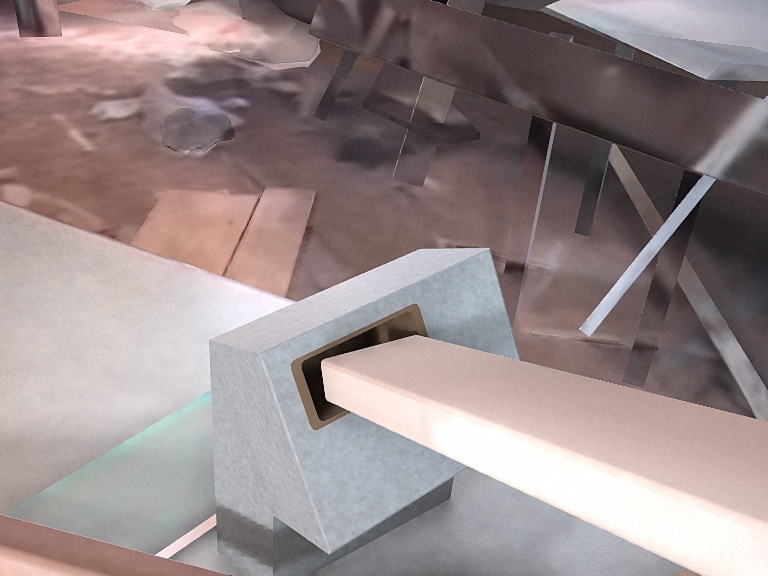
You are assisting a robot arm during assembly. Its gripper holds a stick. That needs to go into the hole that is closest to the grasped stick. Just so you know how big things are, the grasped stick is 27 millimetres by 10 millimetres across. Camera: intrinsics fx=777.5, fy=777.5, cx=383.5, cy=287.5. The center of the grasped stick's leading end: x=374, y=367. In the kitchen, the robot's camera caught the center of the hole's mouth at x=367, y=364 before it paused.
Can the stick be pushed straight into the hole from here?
Not yet. Swing the stick's back end 3° up in the image, pivoting on its leading end. Turn it 10° counterclockwise, as seen from its back end. Then push it straight in.

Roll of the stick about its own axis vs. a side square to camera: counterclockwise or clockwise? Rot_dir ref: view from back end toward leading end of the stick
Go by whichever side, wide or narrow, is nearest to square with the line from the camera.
counterclockwise
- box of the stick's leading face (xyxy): [320, 333, 424, 402]
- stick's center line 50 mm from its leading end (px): x=510, y=413
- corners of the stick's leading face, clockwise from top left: x=320, y=360, x=419, y=333, x=424, y=373, x=326, y=402
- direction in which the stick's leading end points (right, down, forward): [-0.51, -0.08, 0.86]
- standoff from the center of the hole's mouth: 2.6 mm
